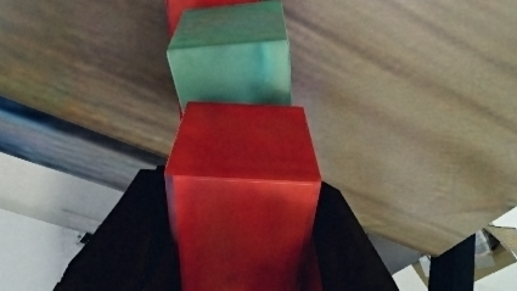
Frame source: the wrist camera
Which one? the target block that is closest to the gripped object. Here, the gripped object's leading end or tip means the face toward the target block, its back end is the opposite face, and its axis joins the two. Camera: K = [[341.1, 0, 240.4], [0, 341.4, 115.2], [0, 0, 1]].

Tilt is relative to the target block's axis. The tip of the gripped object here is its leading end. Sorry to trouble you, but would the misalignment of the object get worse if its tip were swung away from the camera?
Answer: Yes
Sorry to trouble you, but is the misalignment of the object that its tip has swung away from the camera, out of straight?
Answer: Yes
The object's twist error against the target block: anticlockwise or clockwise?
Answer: The twist error is clockwise.
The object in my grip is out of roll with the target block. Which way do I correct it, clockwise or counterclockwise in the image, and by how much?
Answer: Counterclockwise, by 9°.
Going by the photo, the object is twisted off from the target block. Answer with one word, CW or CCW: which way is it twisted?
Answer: CW
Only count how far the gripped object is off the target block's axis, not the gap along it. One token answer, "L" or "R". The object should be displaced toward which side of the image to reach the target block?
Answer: L
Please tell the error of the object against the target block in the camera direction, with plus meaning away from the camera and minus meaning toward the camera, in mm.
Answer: +15.6 mm
